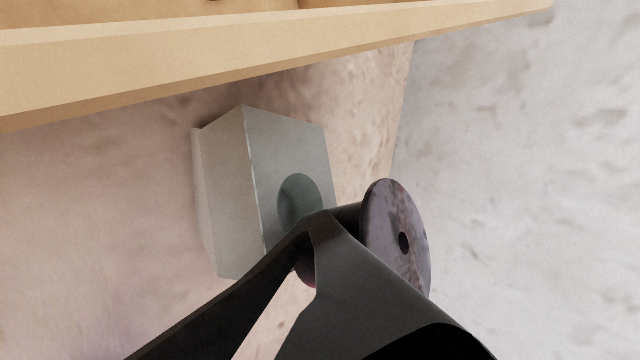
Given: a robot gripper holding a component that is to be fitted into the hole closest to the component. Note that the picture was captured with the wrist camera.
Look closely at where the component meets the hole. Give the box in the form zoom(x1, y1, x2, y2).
zoom(180, 90, 450, 360)
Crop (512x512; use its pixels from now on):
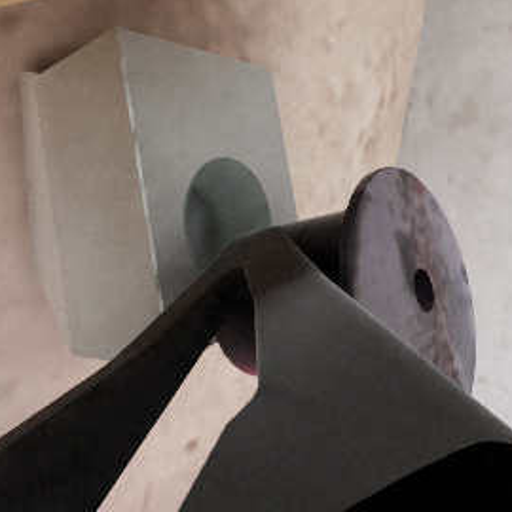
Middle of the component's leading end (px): (260, 300)
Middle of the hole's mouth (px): (233, 222)
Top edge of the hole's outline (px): (230, 157)
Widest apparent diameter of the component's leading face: 145 px
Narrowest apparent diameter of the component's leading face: 99 px
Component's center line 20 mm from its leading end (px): (322, 296)
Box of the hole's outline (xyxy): [183, 157, 271, 291]
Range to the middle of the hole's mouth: 11.7 cm
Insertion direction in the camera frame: [-0.81, 0.17, 0.57]
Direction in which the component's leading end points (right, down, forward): [-0.71, 0.25, 0.66]
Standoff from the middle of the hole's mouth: 9.3 mm
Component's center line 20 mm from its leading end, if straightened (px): (330, 300)
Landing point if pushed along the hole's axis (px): (233, 299)
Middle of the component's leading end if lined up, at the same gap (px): (259, 218)
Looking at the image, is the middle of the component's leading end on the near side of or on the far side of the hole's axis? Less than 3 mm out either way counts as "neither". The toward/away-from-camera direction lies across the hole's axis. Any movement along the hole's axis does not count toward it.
neither
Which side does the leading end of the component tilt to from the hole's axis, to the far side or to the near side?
Far side
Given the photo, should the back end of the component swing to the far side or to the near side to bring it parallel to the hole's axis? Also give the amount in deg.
8.3 degrees to the far side
